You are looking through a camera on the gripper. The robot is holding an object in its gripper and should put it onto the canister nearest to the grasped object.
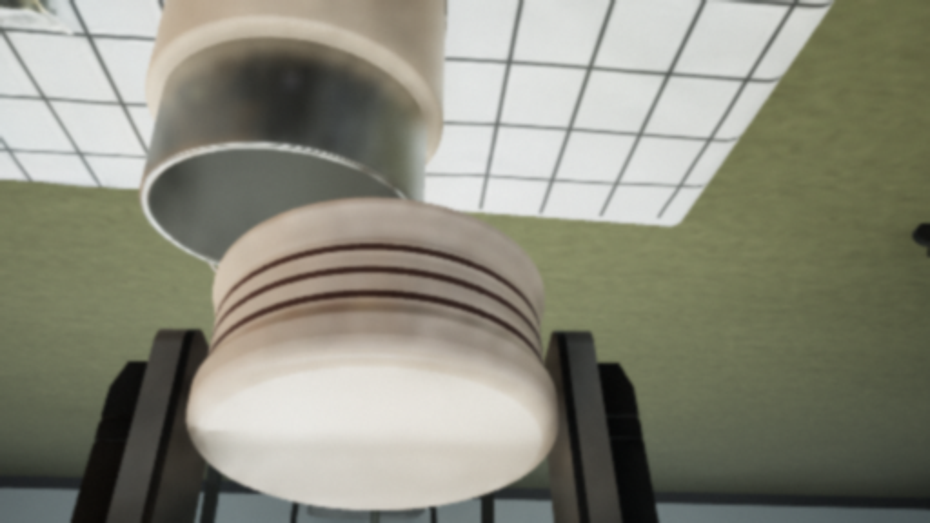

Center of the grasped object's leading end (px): (382, 305)
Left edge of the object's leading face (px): (214, 291)
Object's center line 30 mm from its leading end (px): (376, 446)
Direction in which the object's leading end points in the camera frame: [-0.03, -0.79, 0.61]
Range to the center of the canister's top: 16.1 cm
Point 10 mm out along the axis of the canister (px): (279, 267)
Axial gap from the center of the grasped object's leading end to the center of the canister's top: 16.8 mm
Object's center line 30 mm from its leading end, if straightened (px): (373, 457)
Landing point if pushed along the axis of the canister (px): (387, 232)
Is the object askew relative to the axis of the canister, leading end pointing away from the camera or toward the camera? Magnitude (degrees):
Away, 12 degrees
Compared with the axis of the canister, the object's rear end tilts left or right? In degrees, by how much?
0 degrees
